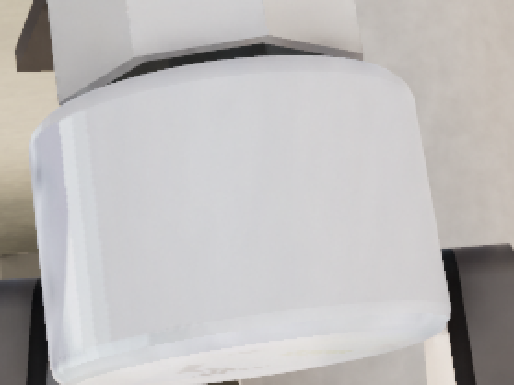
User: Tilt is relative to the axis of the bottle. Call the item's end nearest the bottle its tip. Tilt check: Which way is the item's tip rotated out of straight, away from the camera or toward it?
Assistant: The tip is rotated 3° toward the camera.
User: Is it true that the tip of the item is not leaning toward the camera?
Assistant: No
